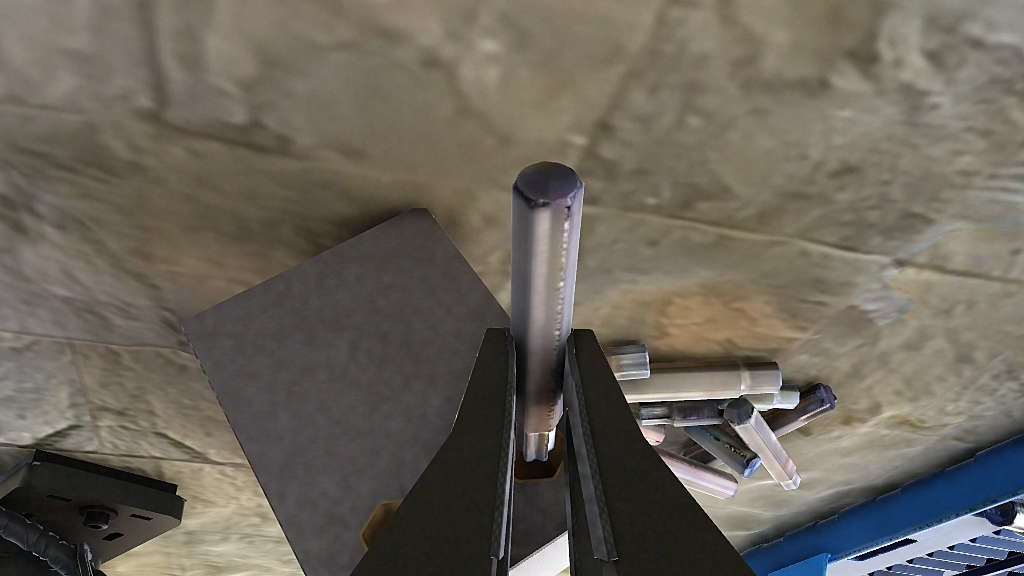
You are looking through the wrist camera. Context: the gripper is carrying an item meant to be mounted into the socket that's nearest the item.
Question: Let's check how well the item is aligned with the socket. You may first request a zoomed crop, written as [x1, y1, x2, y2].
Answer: [420, 360, 600, 540]
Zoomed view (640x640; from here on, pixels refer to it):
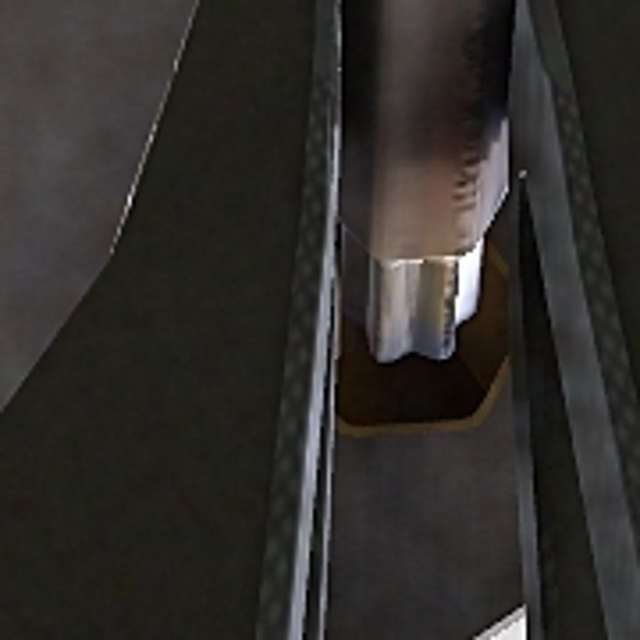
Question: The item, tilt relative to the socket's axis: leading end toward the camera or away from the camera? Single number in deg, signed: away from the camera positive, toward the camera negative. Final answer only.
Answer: -9
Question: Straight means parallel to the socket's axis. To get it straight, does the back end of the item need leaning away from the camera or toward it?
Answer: Toward the camera
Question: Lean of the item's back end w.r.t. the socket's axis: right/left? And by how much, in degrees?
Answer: right, 1 deg
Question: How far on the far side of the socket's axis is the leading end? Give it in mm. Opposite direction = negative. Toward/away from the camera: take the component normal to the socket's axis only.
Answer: -0.1
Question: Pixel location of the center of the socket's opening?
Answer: (404, 320)
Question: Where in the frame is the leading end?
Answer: (408, 313)
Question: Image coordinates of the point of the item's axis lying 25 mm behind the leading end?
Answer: (420, 64)
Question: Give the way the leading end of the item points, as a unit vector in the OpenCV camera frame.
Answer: [-0.01, 0.68, 0.73]
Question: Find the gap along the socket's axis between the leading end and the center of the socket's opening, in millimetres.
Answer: 1.4 mm
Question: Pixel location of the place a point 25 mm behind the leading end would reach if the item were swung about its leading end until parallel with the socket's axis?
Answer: (414, 127)
